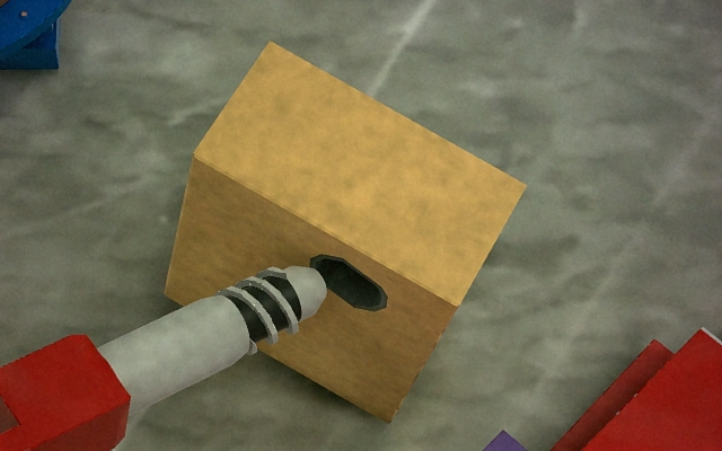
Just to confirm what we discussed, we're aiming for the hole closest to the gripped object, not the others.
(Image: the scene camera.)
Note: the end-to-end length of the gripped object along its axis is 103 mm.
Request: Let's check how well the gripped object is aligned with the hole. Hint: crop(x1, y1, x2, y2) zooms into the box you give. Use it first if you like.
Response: crop(160, 101, 510, 451)
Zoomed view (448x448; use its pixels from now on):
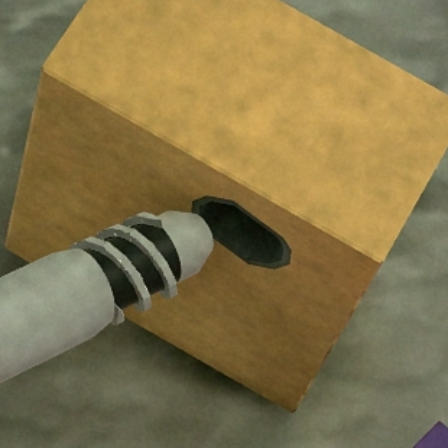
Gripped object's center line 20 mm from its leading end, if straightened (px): (140, 332)
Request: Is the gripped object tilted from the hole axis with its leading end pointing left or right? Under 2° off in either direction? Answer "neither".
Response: Right
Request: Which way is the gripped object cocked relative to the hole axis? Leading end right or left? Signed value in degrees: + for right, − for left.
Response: +29
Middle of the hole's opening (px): (240, 232)
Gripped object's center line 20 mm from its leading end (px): (98, 282)
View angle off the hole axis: 64°
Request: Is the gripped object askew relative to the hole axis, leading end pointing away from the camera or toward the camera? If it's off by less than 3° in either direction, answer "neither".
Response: Away
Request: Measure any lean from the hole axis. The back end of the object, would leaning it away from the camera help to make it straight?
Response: Yes
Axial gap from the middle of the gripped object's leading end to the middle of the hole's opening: 4.3 mm
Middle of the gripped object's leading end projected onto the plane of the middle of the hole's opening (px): (214, 211)
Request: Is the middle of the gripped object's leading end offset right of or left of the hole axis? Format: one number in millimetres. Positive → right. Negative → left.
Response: -5.3
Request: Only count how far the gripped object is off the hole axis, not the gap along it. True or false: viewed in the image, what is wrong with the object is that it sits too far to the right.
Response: False
